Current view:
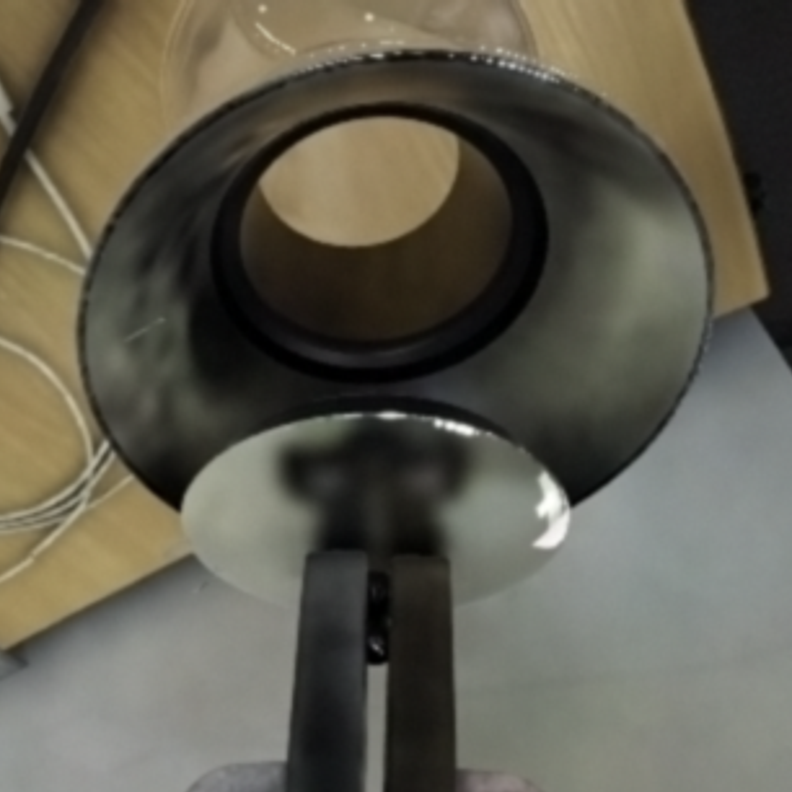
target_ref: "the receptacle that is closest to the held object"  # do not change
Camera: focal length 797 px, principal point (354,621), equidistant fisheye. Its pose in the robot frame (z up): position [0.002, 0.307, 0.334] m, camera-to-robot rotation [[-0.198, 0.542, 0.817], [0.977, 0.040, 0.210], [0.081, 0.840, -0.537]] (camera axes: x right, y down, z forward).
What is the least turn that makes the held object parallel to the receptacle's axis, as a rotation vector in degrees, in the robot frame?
[-4, -9, 0]
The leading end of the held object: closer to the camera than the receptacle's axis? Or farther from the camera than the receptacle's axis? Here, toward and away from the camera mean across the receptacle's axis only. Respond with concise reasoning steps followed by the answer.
Leading end at (375,490), receptacle at (411,364)
Gap along the axis ≈ 5.8 mm
Pushed straight in, it lands at (371,460)
Its miss has a component of 88.3 px farther from the camera
Scale that way ≈ 5.45 px/mm
Offset = 88.3 / 5.45 = 16.2 mm
So: Farther
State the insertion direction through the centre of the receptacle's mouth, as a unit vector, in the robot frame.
[0.00, 0.00, -1.00]
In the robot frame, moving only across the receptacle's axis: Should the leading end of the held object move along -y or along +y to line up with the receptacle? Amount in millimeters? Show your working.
Move right ≈ 7.4 mm, along [-0.35, 0.94, 0.00]
Move farther from the camera ≈ -16.2 mm, along [0.94, 0.35, 0.00]
y: 7.4 × 0.94 + -16.2 × 0.35 = 1.3 mm
So: 1.3 mm +y
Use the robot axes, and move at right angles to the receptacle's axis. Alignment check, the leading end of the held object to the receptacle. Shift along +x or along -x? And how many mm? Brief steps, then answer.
Move right ≈ 7.4 mm, along [-0.35, 0.94, 0.00]
Move farther from the camera ≈ -16.2 mm, along [0.94, 0.35, 0.00]
x: 7.4 × -0.35 + -16.2 × 0.94 = -17.8 mm
So: 17.8 mm -x
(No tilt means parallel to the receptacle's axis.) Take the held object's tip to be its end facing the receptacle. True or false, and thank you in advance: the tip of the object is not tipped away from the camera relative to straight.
True
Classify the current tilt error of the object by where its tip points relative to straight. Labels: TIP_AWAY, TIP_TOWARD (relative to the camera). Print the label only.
TIP_TOWARD
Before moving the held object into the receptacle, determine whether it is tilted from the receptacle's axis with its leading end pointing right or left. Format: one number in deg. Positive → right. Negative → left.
7
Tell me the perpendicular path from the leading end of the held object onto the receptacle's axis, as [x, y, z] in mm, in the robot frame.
[-17.8, 1.3, 0.0]
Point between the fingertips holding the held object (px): (376,599)
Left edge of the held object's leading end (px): (219,502)
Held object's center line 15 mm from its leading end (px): (375,589)
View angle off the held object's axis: 56°
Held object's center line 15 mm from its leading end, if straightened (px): (387,580)
